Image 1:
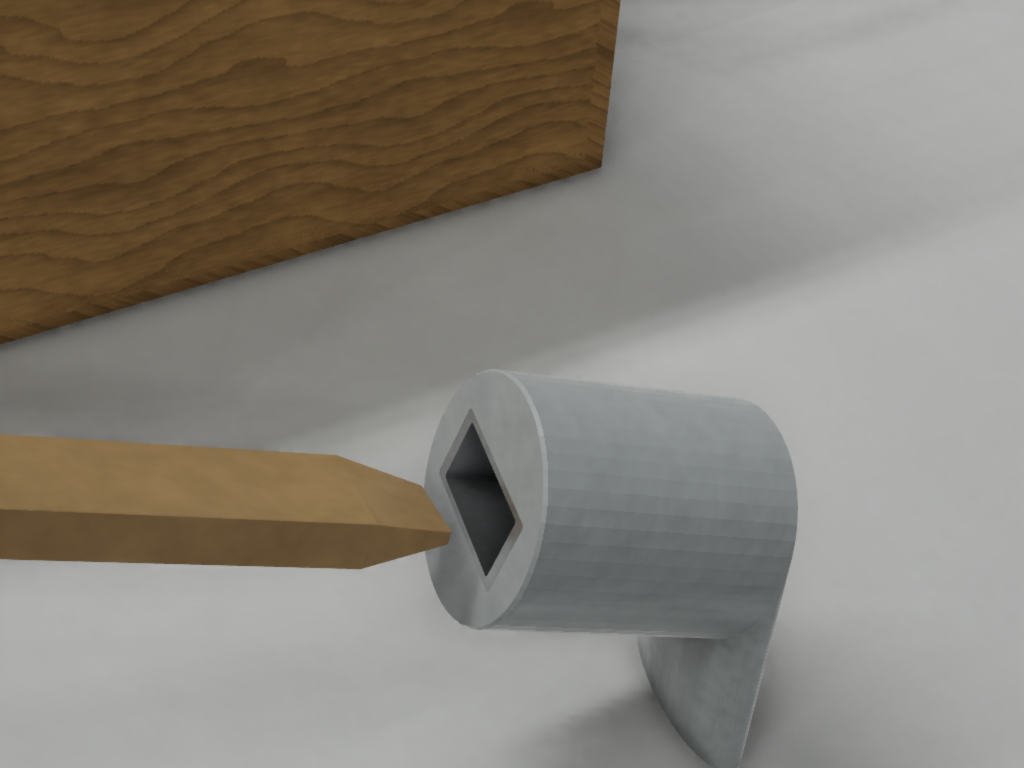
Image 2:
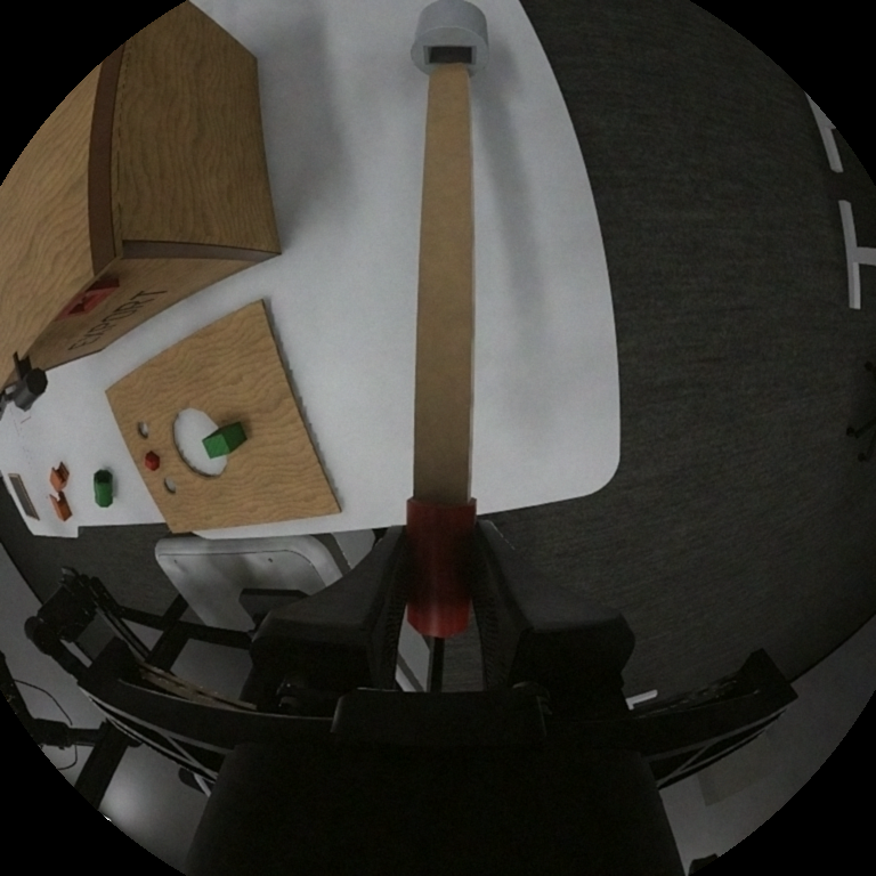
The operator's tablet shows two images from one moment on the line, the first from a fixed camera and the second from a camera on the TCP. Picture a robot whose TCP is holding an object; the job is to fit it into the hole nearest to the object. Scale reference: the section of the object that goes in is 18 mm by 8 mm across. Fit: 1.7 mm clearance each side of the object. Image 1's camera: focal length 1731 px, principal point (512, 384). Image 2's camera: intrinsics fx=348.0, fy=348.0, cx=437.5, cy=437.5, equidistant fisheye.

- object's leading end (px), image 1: (435, 514)
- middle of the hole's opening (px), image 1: (479, 498)
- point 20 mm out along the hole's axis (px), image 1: (354, 488)
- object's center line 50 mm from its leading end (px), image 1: (100, 499)
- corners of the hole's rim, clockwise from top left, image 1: (472, 421), (516, 522), (486, 577), (444, 476)
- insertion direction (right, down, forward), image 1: [0.87, 0.10, 0.48]
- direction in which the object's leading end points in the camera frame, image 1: [0.87, 0.08, 0.49]
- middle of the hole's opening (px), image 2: (450, 54)
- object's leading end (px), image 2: (450, 65)
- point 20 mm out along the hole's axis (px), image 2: (448, 73)
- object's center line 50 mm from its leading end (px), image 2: (449, 121)
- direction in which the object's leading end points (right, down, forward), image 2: [0.02, -1.00, -0.07]
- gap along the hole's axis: 5.6 mm
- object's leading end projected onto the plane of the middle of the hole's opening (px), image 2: (450, 60)
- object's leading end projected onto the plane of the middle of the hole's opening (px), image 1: (469, 517)
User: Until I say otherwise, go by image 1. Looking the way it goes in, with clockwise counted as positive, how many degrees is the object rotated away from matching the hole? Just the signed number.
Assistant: -10.9
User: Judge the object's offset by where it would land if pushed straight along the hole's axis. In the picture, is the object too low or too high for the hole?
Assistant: It's too low in the picture.
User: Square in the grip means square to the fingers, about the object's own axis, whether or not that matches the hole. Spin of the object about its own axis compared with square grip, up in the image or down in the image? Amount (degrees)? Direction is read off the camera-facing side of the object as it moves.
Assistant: up, 13.3 deg
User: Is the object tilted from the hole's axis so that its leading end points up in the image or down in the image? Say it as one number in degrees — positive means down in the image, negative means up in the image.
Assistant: -1.3
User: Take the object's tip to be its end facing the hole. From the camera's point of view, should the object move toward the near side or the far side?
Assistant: Toward the near side.
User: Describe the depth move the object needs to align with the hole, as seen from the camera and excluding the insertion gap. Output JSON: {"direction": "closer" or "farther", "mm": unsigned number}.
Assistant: {"direction": "closer", "mm": 2.6}
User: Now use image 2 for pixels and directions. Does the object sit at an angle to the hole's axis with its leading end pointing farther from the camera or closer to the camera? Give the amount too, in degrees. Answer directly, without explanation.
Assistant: closer, 0.4 deg
